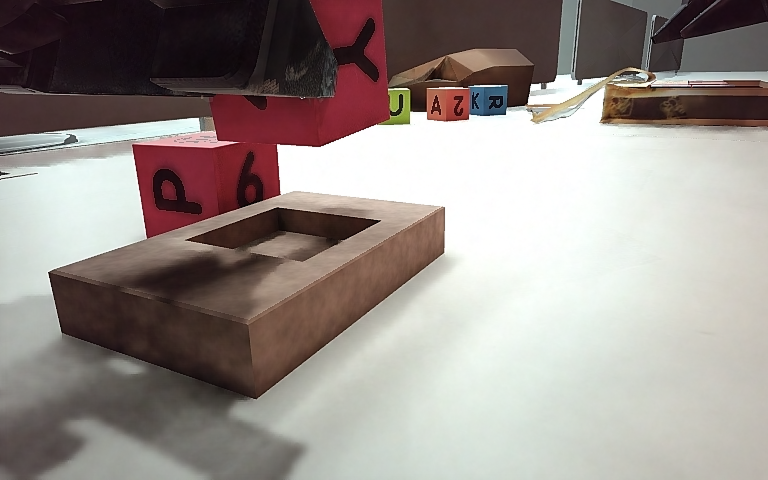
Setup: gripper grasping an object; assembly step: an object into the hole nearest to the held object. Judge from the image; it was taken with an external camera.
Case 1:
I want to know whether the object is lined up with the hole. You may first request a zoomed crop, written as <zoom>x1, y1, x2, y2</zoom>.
<zoom>110, 0, 580, 470</zoom>
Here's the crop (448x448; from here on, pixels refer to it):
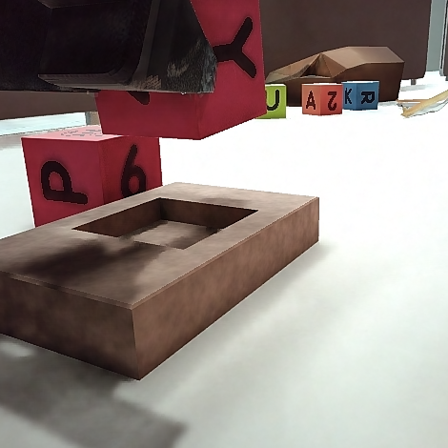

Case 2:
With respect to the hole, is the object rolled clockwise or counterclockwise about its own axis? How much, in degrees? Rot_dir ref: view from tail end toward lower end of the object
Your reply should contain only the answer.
Clockwise, 2°

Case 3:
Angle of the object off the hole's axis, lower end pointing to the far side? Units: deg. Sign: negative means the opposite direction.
4

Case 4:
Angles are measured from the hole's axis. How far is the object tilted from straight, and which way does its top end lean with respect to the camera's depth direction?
4 degrees, top end toward the camera

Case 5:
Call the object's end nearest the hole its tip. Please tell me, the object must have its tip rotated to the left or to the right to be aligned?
To the left.

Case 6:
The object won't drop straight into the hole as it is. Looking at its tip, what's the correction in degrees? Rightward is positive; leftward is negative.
-4°

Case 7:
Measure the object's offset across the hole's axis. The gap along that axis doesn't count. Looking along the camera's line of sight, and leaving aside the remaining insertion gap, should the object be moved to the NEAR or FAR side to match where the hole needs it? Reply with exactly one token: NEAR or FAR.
NEAR

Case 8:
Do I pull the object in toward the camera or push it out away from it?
Pull it in toward the camera, 15.4 mm.
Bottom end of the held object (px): (187, 123)
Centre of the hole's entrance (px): (169, 219)
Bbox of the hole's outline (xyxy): [70, 197, 259, 249]
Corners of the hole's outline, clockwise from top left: (70, 229), (159, 197), (259, 210), (183, 249)
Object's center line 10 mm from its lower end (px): (184, 100)
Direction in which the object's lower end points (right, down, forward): [0.08, 0.92, 0.39]
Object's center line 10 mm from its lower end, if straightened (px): (185, 99)
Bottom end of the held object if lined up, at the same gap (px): (162, 129)
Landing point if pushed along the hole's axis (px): (192, 208)
